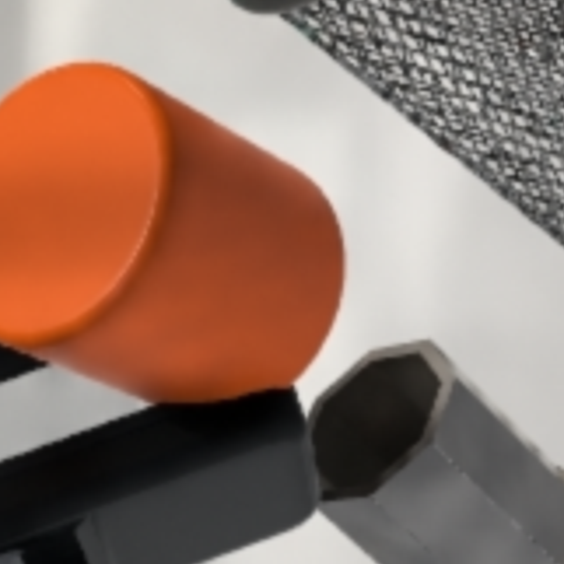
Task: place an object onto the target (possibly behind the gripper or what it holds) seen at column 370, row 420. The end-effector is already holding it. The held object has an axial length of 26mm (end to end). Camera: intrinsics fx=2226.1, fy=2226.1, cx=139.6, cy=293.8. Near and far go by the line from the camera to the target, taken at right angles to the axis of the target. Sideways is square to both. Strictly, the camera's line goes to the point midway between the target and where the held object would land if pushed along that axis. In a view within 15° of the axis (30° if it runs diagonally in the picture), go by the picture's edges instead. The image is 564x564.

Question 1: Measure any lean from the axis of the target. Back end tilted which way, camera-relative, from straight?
Toward the camera.
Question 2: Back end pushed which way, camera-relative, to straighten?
Away from the camera.
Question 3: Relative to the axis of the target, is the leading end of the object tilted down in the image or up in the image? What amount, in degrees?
up, 11.3°
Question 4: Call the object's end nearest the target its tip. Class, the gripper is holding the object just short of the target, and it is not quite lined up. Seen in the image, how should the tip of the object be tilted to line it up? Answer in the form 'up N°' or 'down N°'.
down 11.3°
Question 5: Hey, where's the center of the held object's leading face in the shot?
[234, 290]
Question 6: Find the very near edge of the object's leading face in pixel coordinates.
[322, 358]
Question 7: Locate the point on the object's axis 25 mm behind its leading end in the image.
[59, 204]
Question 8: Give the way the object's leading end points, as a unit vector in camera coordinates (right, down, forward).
[0.60, 0.28, 0.75]
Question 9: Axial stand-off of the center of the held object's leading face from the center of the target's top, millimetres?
20.1 mm
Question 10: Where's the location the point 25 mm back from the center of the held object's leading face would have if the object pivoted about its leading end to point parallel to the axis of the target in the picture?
[48, 110]
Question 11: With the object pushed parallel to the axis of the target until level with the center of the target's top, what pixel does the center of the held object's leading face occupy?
[369, 420]
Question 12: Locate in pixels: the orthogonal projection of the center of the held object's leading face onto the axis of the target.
[235, 290]
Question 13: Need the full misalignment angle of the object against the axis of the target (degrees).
25.4°
